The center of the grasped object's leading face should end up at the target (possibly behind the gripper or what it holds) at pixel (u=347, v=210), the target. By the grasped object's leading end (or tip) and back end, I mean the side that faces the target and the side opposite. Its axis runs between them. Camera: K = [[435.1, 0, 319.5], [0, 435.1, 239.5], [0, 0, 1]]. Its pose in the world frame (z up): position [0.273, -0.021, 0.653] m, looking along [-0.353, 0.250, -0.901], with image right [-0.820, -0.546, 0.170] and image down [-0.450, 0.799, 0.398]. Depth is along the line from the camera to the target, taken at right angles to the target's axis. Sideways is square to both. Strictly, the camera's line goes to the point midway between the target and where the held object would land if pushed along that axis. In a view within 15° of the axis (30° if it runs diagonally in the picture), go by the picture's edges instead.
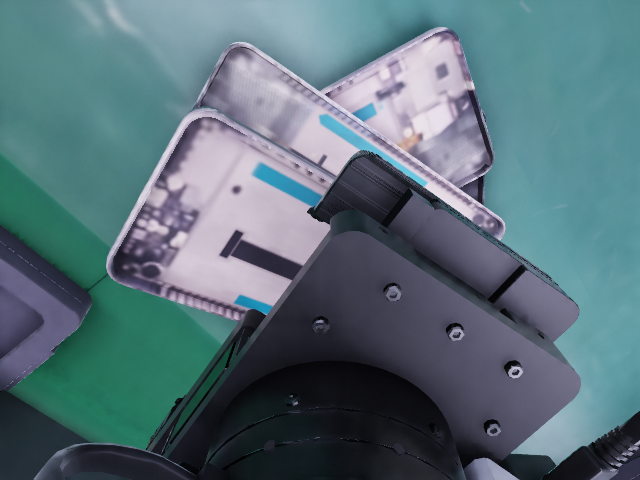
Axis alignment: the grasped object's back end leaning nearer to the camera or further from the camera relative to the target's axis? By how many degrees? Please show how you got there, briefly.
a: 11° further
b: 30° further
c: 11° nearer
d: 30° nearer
Leading end at (325, 266)
10 mm back along its center line: (331, 280)
If it were straight, that would be at (329, 277)
The difference has a component of 3.8 px further from the camera
At about 2.0 px/mm, that's 3.8 / 2.0 = 1.9 mm
Its back end leans asin(1.9 / 10) = 11° that way, so its leading end points nearer to the camera
=> a
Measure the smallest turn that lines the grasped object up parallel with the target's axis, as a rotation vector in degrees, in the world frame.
[5, 10, 0]
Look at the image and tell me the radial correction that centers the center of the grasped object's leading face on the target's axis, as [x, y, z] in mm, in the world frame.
[-2.3, -23.5, 0.0]
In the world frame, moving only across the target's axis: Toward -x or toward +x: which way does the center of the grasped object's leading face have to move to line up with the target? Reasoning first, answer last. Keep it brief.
Move to the right ≈ 21.5 mm, along [-0.51, -0.86, 0.00]
Move further from the camera ≈ -9.9 mm, along [-0.86, 0.51, 0.00]
x: 21.5 × -0.51 + -9.9 × -0.86 = -2.5 mm
=> -x
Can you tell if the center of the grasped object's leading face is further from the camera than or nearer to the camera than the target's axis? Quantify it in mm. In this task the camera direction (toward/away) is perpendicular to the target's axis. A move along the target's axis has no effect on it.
9.9 mm further
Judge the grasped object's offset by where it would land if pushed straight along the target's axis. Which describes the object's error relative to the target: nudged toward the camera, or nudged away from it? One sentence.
It's nudged away from the camera.
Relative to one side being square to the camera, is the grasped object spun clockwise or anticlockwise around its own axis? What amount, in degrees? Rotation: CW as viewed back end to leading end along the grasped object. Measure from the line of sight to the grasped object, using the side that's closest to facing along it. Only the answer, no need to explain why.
34° anticlockwise
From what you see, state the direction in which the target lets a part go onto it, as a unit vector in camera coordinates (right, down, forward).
[-0.17, -0.40, 0.90]
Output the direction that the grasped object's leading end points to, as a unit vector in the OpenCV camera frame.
[-0.26, -0.54, 0.80]
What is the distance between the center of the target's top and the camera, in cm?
21.2 cm
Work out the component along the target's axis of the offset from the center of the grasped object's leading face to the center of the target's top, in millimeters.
21.7
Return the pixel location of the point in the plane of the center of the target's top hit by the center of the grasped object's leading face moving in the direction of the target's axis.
(317, 246)
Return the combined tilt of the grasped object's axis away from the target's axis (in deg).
11
